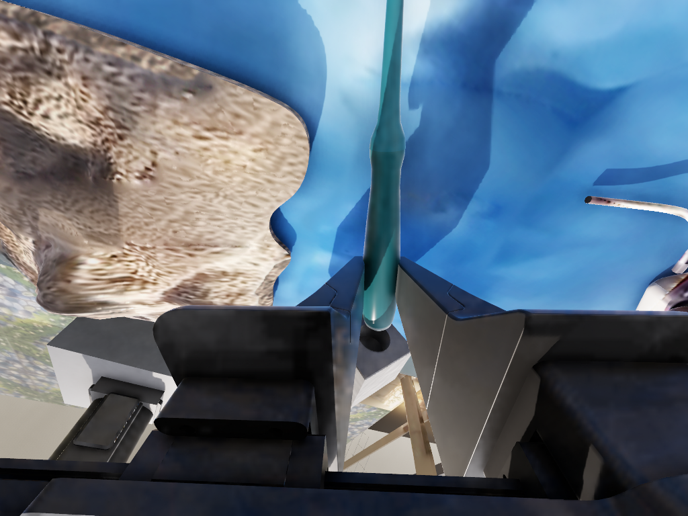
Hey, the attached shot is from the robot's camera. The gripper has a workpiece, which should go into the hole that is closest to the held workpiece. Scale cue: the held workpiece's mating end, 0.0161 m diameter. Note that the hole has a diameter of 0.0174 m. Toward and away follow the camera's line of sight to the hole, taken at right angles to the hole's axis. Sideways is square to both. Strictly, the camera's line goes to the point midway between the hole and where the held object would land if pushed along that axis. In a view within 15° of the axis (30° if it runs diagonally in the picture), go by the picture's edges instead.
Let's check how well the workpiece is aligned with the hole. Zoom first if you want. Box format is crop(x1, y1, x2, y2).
crop(300, 220, 460, 380)
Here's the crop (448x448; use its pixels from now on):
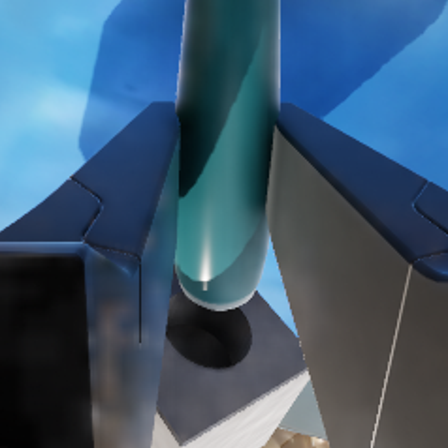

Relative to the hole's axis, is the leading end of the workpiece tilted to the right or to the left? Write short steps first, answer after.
Leading end at (217, 286)
50 mm back along its center line: (230, 42)
If it were straight, that would be at (321, 58)
The difference has a component of 88.5 px to the left
At about 7.45 px/mm, that's 88.5 / 7.45 = 11.9 mm
Its back end leans asin(11.9 / 50) = 14° that way, so its leading end points to the right
So: right

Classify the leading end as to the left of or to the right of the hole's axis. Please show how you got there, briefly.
Leading end at (217, 286), hole at (207, 326)
Gap along the axis ≈ 12.5 mm
Pushed straight in, it lands at (198, 326)
Its miss has a component of 7.6 px to the left
Scale that way ≈ 5.44 px/mm
Offset = 7.6 / 5.44 = 1.4 mm
So: left
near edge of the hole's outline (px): (191, 361)
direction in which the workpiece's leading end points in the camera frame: [0.04, 0.82, 0.57]
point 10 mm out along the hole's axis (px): (222, 294)
